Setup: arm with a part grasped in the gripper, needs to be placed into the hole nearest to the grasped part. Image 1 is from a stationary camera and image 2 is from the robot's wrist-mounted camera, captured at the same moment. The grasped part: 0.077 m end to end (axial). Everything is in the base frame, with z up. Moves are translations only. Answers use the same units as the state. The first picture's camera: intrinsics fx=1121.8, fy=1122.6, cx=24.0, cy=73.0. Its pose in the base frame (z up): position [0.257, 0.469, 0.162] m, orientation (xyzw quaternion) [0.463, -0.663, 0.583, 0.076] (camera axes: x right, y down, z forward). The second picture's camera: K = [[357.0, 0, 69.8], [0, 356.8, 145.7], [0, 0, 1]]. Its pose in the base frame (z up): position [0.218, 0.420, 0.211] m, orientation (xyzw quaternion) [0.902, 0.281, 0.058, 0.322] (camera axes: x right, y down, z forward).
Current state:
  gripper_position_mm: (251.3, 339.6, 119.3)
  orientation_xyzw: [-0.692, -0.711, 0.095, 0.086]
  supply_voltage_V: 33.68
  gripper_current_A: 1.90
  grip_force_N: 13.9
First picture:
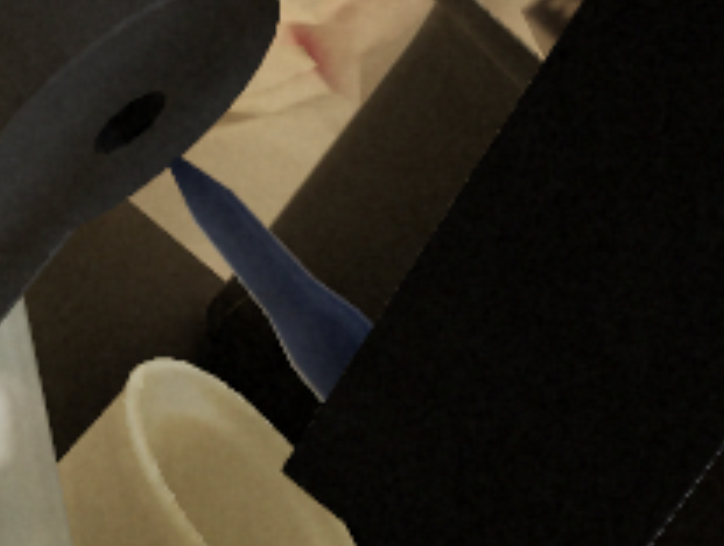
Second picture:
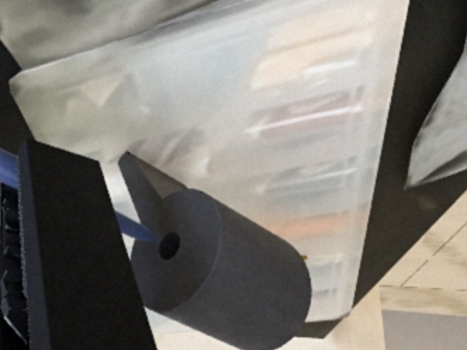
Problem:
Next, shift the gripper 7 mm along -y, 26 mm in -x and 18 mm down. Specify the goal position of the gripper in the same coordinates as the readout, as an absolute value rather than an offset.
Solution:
(225.3, 332.6, 101.3)
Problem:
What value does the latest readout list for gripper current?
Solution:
1.90 A
